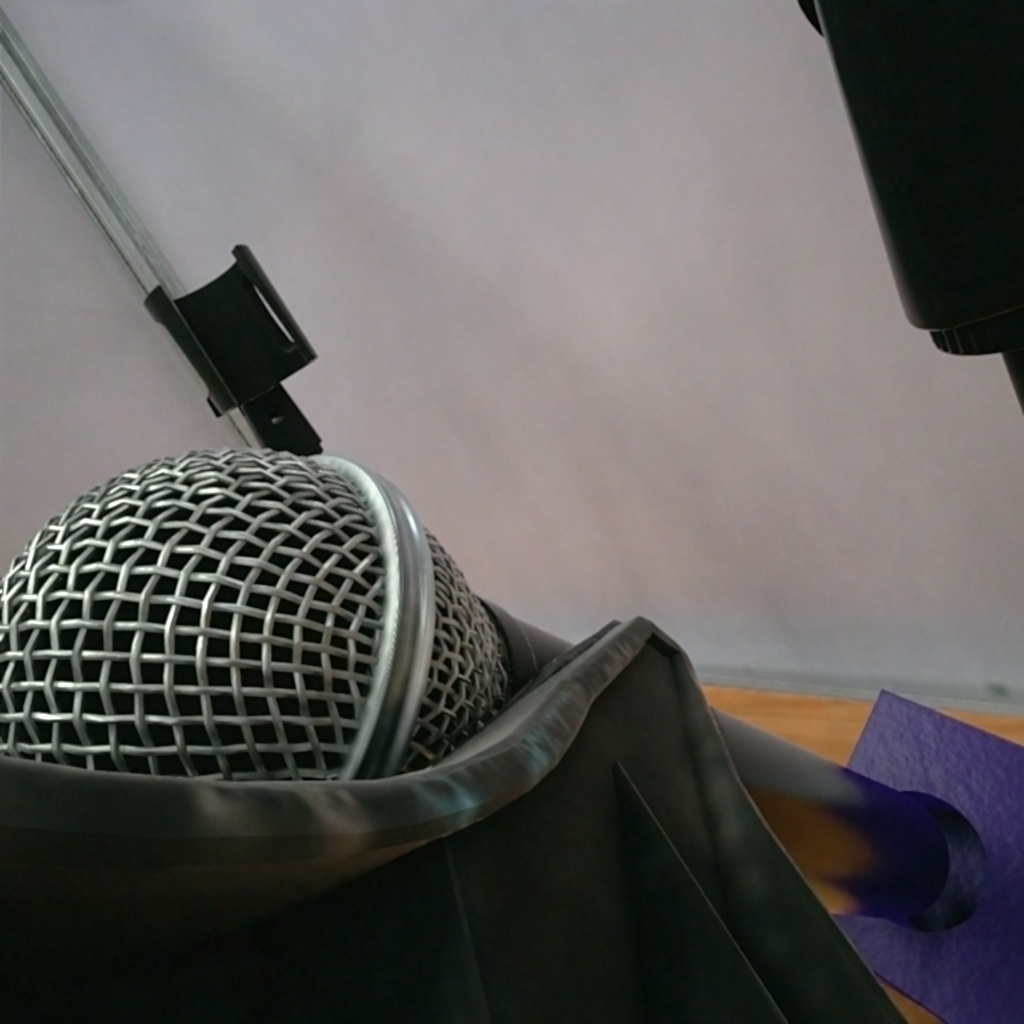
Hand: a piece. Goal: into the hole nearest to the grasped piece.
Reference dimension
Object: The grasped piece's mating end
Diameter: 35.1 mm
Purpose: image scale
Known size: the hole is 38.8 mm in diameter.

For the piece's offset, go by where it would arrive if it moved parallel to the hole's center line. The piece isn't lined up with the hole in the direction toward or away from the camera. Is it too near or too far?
Too far

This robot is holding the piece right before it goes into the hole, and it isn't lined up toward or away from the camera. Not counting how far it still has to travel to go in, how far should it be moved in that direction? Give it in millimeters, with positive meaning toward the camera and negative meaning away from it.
+3 mm

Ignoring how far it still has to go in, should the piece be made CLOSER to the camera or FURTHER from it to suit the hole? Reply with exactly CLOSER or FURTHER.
CLOSER

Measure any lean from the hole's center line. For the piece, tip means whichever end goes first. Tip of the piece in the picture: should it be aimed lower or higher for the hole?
lower

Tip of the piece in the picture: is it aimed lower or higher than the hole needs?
higher

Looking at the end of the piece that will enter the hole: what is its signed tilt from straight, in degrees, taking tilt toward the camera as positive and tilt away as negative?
-2°

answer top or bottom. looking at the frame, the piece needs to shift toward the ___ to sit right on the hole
top

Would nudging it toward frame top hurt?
No

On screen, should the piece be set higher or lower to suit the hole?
higher
